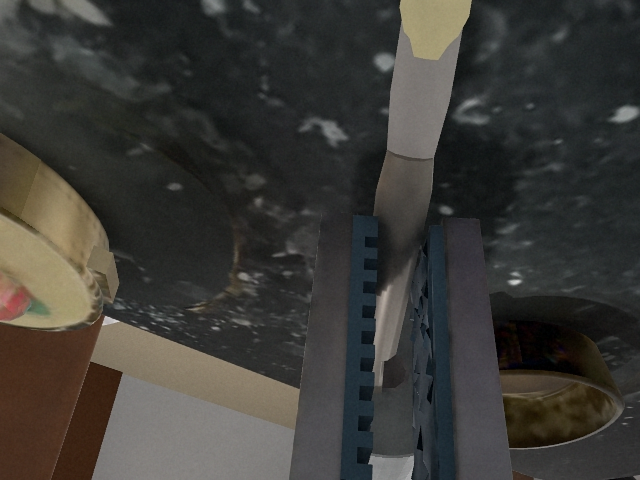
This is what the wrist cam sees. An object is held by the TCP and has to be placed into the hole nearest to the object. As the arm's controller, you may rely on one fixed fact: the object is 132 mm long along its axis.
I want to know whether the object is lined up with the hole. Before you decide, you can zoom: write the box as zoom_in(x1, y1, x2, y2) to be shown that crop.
zoom_in(300, 330, 450, 480)
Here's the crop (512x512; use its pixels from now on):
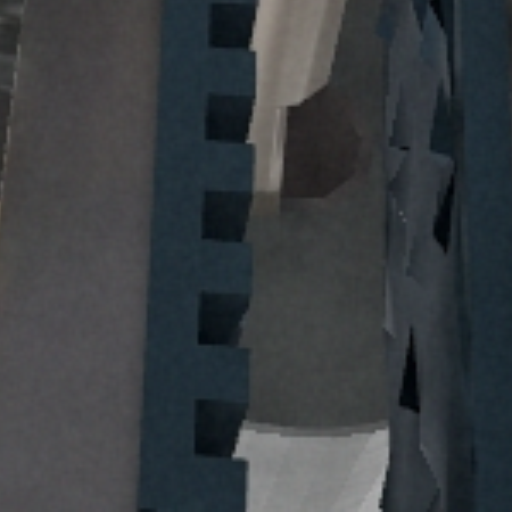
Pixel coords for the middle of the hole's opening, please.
(294, 140)
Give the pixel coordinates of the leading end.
(240, 205)
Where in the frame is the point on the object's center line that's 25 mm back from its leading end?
(269, 36)
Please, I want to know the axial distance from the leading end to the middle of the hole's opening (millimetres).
4 mm
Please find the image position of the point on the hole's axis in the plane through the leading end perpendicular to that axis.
(299, 122)
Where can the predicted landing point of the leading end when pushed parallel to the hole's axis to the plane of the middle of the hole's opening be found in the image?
(236, 222)
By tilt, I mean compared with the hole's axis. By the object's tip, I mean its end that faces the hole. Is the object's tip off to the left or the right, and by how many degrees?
The right, 2°
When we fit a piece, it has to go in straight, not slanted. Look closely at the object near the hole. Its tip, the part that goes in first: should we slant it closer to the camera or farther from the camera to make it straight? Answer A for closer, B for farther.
B
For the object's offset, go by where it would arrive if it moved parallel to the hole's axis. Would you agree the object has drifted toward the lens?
Yes
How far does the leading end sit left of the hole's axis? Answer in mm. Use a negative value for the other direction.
3
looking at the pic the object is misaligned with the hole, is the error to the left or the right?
to the left
